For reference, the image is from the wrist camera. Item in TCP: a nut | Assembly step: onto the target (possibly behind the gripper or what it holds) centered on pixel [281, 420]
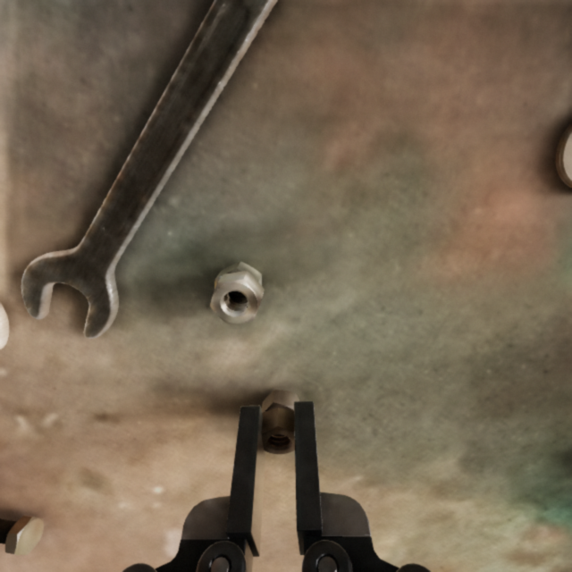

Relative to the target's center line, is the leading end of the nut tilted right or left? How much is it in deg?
left, 4.1°
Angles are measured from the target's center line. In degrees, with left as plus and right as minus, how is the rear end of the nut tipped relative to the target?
-4.1°
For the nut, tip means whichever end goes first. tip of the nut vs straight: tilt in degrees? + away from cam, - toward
-10.9°
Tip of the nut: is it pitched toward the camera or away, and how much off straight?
Toward, 10.9°
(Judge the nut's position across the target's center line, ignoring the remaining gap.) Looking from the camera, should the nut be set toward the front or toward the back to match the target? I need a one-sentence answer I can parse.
It should be set toward the back.
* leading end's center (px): [279, 420]
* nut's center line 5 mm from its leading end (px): [279, 432]
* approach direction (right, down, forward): [0.06, -0.37, 0.93]
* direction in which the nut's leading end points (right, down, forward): [0.00, -0.54, 0.84]
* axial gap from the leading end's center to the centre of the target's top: 4 mm
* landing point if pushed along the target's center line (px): [280, 413]
